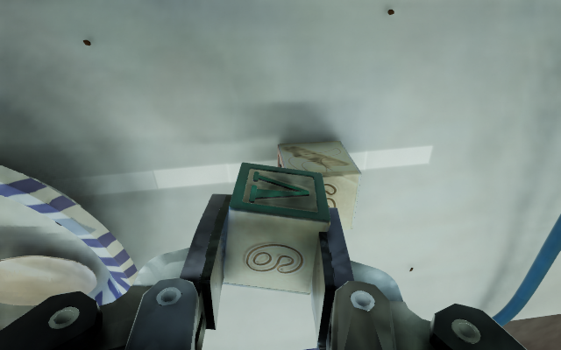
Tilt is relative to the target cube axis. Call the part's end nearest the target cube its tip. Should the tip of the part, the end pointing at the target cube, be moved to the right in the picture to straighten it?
No
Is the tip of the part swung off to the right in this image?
Yes.
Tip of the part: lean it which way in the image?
Left
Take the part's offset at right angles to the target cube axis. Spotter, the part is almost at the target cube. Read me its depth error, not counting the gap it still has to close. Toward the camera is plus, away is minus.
+12.4 mm
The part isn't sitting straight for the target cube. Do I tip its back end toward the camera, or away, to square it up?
Away
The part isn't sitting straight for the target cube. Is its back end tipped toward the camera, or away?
Toward
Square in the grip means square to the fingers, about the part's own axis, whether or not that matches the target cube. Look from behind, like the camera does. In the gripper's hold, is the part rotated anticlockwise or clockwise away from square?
It's rotated clockwise by 8 degrees.
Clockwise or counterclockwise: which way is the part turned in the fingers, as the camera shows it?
clockwise
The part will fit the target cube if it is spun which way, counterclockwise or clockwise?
counterclockwise
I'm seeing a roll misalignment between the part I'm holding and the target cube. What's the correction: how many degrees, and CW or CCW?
9° CCW
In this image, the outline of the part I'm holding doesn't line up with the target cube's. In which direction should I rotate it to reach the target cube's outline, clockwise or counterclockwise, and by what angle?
Counterclockwise, 9°.
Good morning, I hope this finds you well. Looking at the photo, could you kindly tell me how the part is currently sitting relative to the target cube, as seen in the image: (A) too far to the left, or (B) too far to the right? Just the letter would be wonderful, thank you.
A
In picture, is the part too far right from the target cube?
No
